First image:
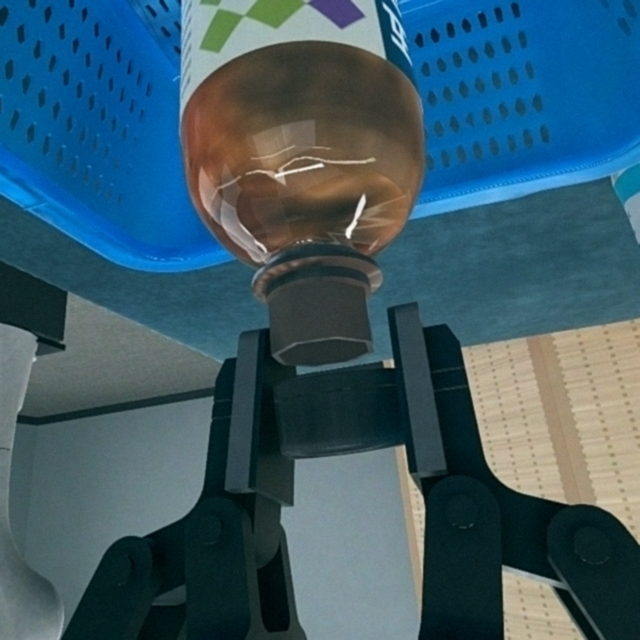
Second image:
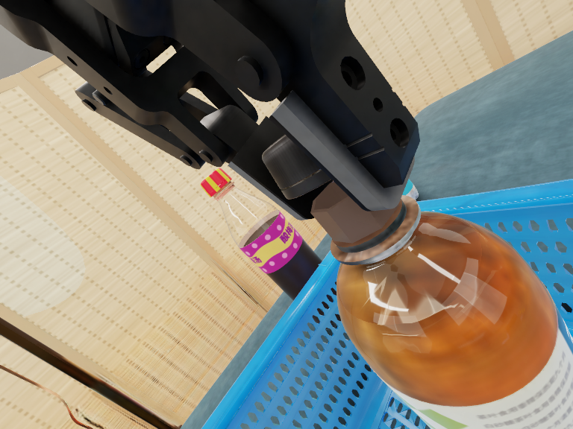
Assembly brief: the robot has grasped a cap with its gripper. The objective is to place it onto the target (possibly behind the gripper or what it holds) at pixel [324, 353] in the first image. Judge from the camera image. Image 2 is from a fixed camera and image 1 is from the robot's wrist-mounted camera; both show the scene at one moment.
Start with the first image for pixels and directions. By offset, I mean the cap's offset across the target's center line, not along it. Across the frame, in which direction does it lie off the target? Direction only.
right
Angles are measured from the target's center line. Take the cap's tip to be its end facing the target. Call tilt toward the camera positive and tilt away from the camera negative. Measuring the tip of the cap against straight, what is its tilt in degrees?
+7°
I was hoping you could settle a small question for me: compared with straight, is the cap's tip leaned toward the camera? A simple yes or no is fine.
Yes
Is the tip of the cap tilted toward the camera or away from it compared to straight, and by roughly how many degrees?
Toward the camera, 7°
